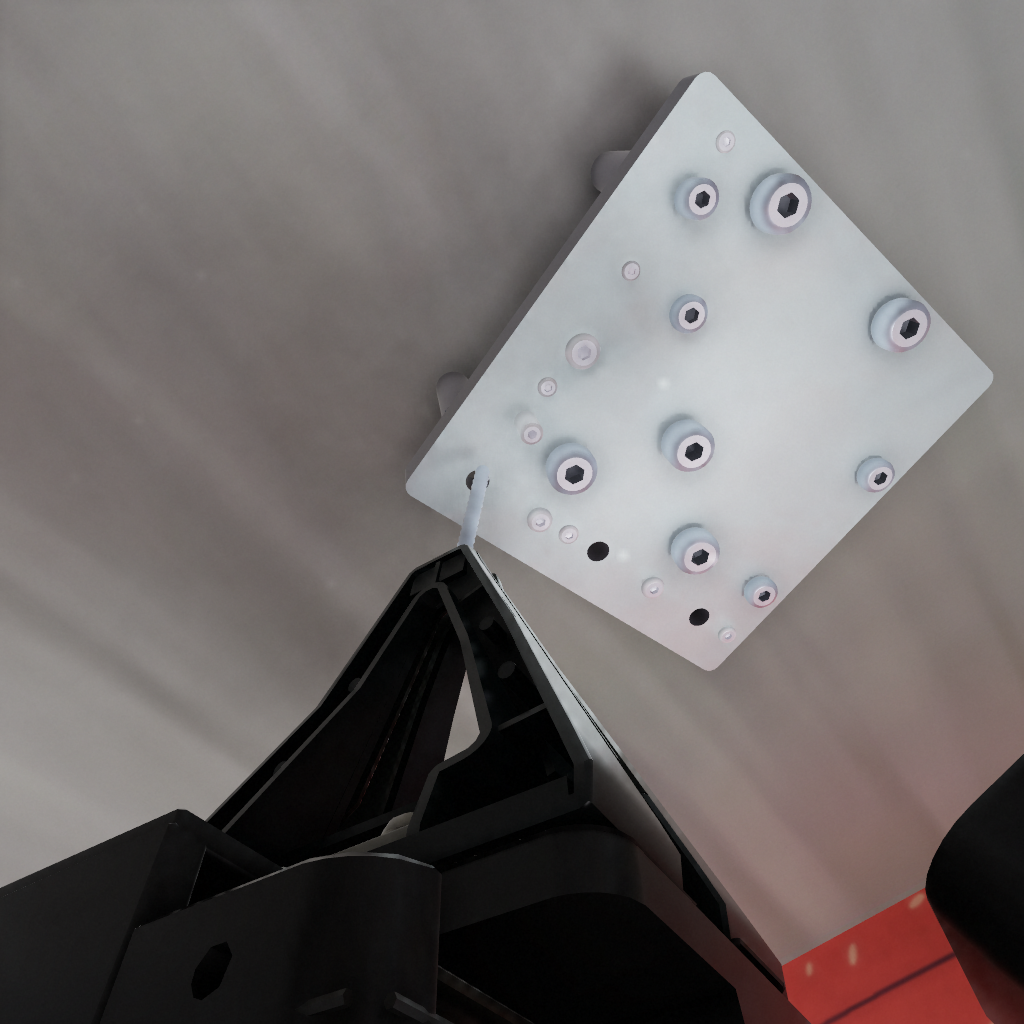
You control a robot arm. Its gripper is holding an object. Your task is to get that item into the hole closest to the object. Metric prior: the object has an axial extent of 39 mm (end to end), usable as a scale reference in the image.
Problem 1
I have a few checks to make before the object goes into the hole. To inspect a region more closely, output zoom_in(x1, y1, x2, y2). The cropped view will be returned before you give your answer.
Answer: zoom_in(400, 350, 600, 550)
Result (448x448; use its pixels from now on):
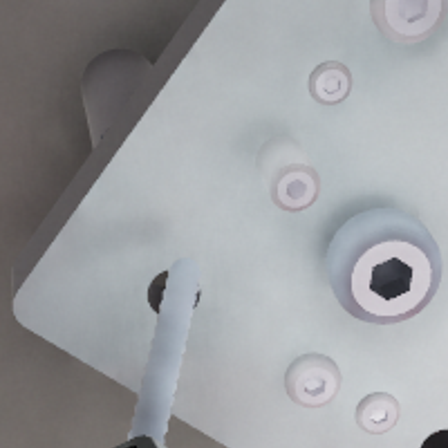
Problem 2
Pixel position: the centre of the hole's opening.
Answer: (173, 293)
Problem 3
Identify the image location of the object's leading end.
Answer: (186, 268)
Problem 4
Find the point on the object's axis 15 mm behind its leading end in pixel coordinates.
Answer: (163, 364)
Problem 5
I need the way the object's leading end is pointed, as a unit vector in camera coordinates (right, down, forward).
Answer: [0.12, -0.67, 0.74]
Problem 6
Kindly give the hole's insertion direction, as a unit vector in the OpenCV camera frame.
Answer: [-0.16, -0.44, 0.88]
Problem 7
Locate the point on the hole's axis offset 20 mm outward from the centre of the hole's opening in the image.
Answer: (196, 375)
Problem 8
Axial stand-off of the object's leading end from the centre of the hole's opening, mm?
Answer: 8.3 mm
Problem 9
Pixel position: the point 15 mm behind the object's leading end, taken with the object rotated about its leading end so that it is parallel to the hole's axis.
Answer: (204, 329)
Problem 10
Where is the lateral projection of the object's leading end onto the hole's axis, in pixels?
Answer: (182, 325)
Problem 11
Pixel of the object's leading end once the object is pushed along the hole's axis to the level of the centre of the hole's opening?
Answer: (177, 239)
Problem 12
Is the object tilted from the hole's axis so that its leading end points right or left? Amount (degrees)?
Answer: 18.6° right
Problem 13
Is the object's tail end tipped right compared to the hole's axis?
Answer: No
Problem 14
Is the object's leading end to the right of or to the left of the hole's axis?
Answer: Right
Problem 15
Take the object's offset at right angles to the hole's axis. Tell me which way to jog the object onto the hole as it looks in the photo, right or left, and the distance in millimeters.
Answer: Left, 2.0 millimeters
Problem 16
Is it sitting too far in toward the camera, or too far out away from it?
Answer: Too far in toward the camera
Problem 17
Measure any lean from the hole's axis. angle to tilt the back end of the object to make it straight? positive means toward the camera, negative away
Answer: +11.7°
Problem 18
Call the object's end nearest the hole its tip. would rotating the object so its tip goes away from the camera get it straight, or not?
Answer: yes
